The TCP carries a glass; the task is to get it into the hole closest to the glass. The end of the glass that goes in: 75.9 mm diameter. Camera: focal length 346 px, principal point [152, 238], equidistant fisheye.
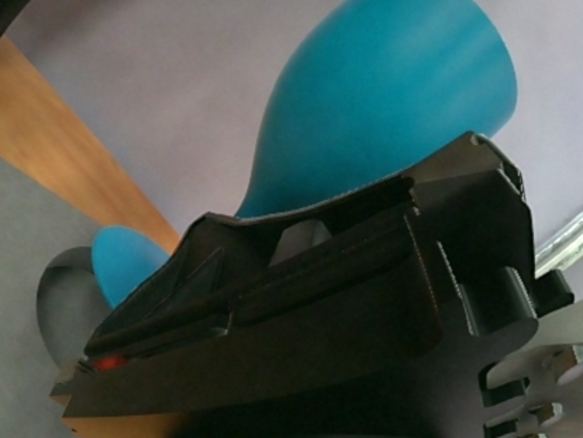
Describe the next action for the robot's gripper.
Tilt the glass's rear end 8 deg toward the bottom of the picture and 9 deg to the near side, pivoting on its leading end. Move the glass 7.3 mm to the near side. Then push it straight in.
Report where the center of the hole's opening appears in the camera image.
[110, 320]
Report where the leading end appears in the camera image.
[157, 293]
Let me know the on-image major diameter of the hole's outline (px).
165
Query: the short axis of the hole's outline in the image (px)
120
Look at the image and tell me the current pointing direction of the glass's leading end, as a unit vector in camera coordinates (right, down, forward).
[-0.69, 0.62, 0.37]
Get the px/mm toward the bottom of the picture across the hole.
2.1
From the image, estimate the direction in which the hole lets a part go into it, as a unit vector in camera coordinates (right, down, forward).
[-0.69, 0.48, 0.54]
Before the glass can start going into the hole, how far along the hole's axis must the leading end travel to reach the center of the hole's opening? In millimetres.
27.0 mm
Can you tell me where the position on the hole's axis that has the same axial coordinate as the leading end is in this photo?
[149, 299]
